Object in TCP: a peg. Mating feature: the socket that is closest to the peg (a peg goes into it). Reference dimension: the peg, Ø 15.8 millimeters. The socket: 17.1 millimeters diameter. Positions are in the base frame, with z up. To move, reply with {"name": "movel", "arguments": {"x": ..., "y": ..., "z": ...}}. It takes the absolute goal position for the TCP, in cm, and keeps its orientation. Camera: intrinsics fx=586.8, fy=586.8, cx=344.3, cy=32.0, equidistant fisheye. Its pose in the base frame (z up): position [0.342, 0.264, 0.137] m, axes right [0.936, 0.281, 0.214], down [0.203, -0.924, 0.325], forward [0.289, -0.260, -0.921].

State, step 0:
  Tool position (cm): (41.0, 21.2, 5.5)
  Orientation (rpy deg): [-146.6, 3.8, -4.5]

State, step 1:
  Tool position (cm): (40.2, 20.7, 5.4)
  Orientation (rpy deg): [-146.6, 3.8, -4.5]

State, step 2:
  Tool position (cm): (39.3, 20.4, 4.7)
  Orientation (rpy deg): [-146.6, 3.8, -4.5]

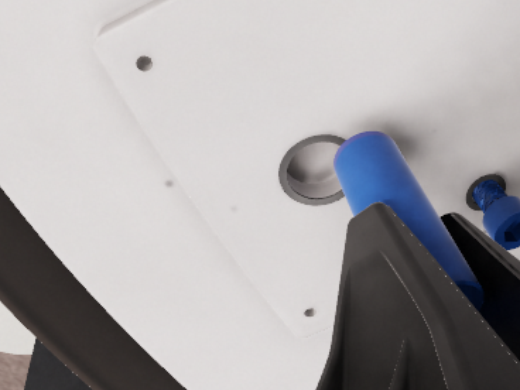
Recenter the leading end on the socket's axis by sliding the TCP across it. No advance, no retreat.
{"name": "movel", "arguments": {"x": 38.6, "y": 19.4, "z": 4.7}}
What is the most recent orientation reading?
[-146.6, 3.8, -4.5]
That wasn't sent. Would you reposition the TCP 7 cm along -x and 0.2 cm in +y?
{"name": "movel", "arguments": {"x": 32.3, "y": 20.6, "z": 4.7}}
